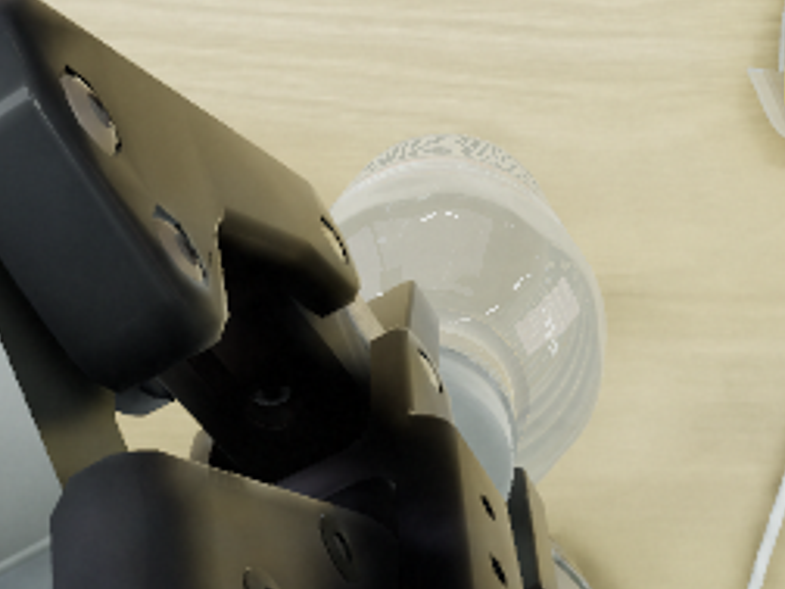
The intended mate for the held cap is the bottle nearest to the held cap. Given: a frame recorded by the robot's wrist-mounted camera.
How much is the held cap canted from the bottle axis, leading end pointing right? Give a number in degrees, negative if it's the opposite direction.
-1

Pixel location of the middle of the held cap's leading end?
(414, 438)

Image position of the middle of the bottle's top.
(432, 409)

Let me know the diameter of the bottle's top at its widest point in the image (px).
163 px

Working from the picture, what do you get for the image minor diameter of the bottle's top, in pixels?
155 px

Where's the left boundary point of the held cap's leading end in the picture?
(312, 429)

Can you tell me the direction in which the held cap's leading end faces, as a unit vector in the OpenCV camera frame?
[0.06, -0.32, 0.95]

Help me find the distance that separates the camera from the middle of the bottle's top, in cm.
18.7 cm

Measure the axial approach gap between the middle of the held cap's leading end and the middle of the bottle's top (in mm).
15.1 mm

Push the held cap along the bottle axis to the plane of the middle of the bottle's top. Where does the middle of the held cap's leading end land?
(417, 408)

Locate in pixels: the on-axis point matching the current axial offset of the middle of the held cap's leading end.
(429, 439)
